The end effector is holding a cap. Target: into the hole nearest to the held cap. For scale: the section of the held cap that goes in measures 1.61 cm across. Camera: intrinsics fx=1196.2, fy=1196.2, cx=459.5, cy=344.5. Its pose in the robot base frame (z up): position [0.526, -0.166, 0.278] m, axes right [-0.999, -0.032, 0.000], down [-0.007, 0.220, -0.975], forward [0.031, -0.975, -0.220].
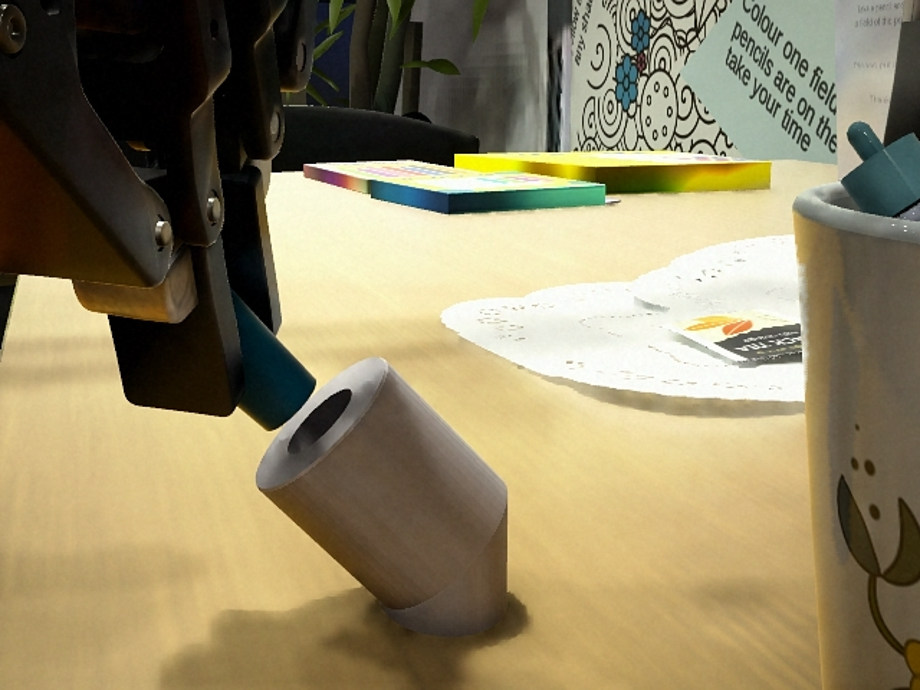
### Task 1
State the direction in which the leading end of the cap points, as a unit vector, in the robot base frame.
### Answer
[-0.66, -0.16, -0.73]
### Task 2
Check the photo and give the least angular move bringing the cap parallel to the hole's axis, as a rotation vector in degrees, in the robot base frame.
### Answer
[0, -1, 1]
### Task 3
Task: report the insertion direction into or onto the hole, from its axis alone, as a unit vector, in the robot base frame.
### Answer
[-0.65, -0.18, -0.74]
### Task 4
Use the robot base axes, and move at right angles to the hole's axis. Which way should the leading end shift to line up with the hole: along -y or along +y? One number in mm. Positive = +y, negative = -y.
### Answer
0.8
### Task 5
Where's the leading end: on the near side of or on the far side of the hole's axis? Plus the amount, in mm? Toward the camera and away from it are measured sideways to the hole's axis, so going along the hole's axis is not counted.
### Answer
1.3 mm to the far side
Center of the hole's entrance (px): [319, 421]
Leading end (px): [292, 405]
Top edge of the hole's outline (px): [350, 389]
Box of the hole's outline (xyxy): [287, 388, 351, 454]
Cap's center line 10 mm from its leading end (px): [255, 371]
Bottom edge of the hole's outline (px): [288, 452]
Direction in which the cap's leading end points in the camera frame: [0.67, 0.68, 0.30]
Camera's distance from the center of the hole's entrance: 23.5 cm
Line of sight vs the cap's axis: 76.2°
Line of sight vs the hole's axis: 73.7°
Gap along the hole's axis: 5.7 mm
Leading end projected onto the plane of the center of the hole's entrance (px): [312, 425]
